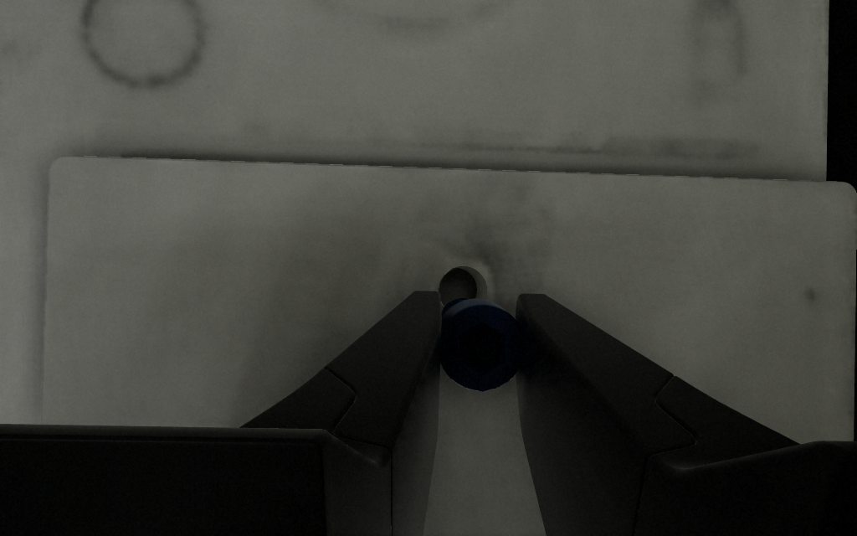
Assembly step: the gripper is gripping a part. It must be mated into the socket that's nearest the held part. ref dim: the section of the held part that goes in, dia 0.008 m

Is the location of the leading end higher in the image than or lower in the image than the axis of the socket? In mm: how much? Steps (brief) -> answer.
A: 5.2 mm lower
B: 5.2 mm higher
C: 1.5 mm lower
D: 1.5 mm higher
Leading end at [461, 319], socket at [462, 291]
Gap along the axis ≈ 1.7 mm
Pushed straight in, it lands at [460, 319]
Its miss has a component of 28.4 px down in the image
Scale that way ≈ 5.44 px/mm
Offset = 28.4 / 5.44 = 5.2 mm
=> A
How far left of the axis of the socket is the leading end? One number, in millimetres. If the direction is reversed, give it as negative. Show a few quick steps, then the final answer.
Leading end at [461, 319], socket at [462, 291]
Gap along the axis ≈ 1.7 mm
Pushed straight in, it lands at [460, 319]
Its miss has a component of 2.5 px left
Scale that way ≈ 5.41 px/mm
Offset = 2.5 / 5.41 = 0.5 mm
=> +0.5
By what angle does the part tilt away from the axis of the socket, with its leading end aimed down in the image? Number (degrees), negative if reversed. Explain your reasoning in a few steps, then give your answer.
Leading end at [461, 319]
20 mm back along its center line: [475, 338]
If it were straight, that would be at [476, 327]
The difference has a component of 11.4 px down in the image
At about 6.51 px/mm, that's 11.4 / 6.51 = 1.8 mm
Its tail end leans asin(1.8 / 20) = 5° that way, so its leading end points up in the image
=> -5
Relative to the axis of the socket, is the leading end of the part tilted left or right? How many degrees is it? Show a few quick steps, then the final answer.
Leading end at [461, 319]
20 mm back along its center line: [475, 338]
If it were straight, that would be at [476, 327]
The difference has a component of 0.7 px left
At about 6.45 px/mm, that's 0.7 / 6.45 = 0.1 mm
Its tail end leans asin(0.1 / 20) = 0° that way
=> 0°
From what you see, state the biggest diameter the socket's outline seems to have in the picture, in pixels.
48 px
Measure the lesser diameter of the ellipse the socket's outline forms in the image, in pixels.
47 px
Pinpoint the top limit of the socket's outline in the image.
[462, 266]
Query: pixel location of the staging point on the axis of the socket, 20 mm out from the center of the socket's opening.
[477, 293]
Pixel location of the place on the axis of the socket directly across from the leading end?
[464, 291]
